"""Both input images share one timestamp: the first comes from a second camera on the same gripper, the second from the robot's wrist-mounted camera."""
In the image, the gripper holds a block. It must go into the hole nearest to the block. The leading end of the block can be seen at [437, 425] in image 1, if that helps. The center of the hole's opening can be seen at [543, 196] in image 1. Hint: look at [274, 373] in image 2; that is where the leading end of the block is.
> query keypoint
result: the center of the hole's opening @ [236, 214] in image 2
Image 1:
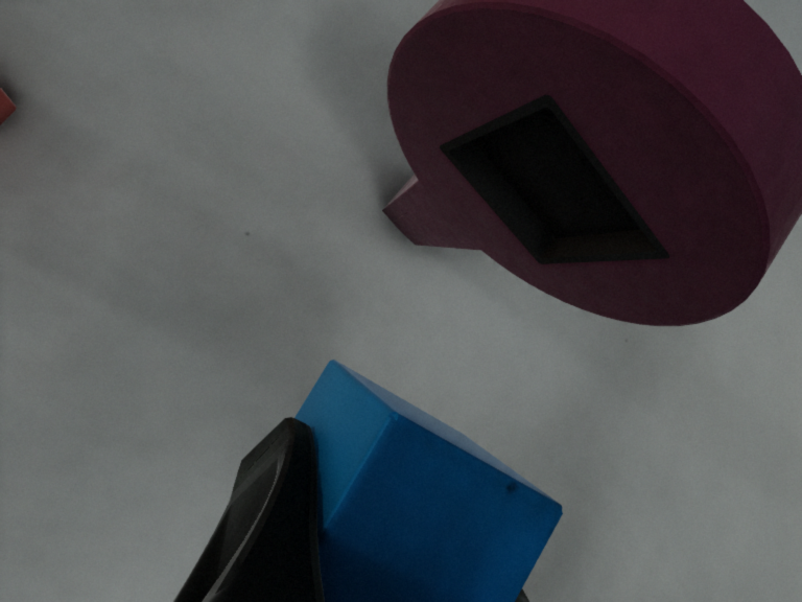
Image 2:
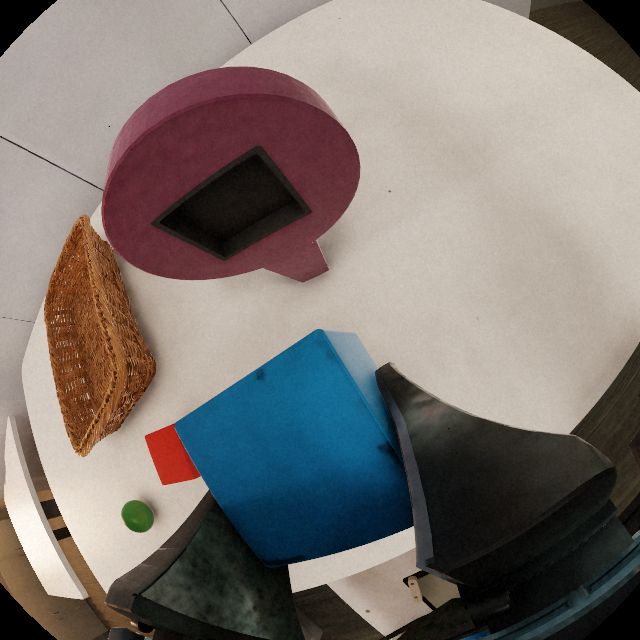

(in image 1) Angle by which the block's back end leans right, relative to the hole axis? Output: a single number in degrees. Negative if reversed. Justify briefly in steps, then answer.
Leading end at [437, 425]
30 mm back along its center line: [374, 533]
If it were straight, that would be at [361, 528]
The difference has a component of 15.2 px right
At about 4.26 px/mm, that's 15.2 / 4.26 = 3.6 mm
Its back end leans asin(3.6 / 30) = 7° that way, so its leading end points left
=> 7
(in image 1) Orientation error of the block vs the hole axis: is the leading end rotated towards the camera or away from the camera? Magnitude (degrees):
towards, 10 deg
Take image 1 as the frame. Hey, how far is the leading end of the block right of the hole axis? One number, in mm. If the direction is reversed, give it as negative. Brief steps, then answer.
Leading end at [437, 425], hole at [543, 196]
Gap along the axis ≈ 78.4 mm
Pushed straight in, it lands at [602, 203]
Its miss has a component of 50.9 px right
Scale that way ≈ 3.37 px/mm
Offset = 50.9 / 3.37 = 15.1 mm
=> 15.1
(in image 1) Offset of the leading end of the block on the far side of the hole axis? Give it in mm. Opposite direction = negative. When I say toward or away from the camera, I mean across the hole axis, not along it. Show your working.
Image 1: leading end at [437, 425], hole at [543, 196]
Image 2: leading end at [274, 373], hole at [236, 214]
Let g be the gap along the axis, d the offset away from image 1's camera, and s the offset to the right in image 1
s ≈ 15.1 mm
In image 1 it looks 58.6 mm out along the axis: 0.85 g + 0.52 d - 0.03 s = 58.6
In image 2 it looks -2.6 mm across the axis (right is positive): 0.8 d + 0.6 s = -2.6
Solving: g = 78.4 mm, d = -14.6 mm
=> -14.6
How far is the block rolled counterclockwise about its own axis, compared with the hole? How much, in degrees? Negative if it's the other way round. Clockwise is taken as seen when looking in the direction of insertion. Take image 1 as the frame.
-1
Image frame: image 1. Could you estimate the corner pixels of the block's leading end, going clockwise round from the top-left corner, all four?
[330, 356], [464, 434], [568, 509], [394, 411]
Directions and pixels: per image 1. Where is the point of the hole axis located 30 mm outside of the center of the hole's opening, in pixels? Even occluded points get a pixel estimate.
[488, 266]
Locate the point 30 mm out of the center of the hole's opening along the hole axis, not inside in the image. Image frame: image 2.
[250, 267]
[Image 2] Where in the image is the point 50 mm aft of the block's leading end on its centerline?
[357, 504]
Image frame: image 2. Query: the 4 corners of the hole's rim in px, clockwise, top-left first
[158, 222], [256, 152], [305, 212], [225, 257]
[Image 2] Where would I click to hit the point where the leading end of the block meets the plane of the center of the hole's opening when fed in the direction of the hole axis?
[223, 187]
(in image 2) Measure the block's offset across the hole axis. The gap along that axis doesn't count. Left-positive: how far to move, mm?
-2.9 mm
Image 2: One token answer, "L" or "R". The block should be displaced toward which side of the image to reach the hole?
R
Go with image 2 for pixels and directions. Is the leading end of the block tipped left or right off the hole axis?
left
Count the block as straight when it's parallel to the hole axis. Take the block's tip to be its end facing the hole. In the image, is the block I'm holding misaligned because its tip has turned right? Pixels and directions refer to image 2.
No
